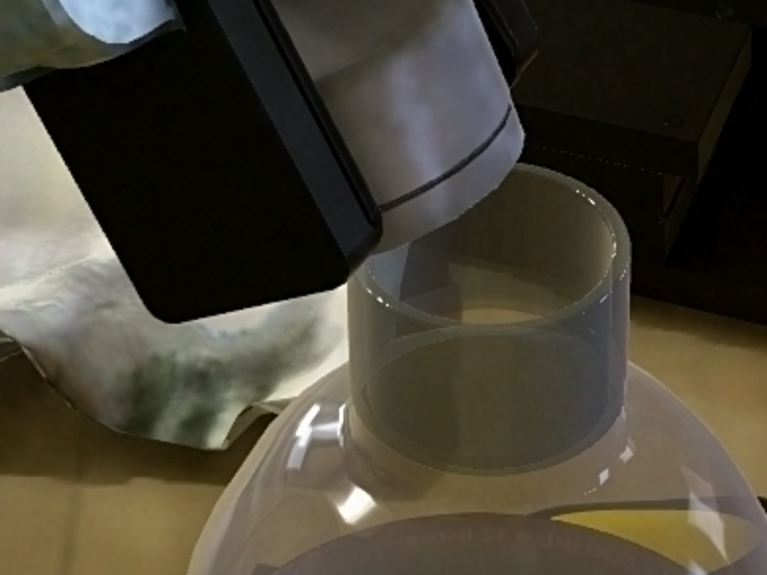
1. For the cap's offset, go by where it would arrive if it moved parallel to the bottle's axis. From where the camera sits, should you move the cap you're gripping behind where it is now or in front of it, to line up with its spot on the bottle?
Behind
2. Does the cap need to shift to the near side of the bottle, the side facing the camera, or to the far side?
far
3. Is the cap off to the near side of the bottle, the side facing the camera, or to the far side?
near
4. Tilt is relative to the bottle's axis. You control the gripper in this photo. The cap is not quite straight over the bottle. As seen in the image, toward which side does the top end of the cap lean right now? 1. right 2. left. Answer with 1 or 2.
2
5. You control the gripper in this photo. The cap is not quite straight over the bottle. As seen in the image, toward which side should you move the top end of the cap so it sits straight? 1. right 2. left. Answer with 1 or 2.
1
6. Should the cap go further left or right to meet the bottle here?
right
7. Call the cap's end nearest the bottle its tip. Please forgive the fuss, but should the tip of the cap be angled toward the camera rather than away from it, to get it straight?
No
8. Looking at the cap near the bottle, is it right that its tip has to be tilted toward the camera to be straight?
No
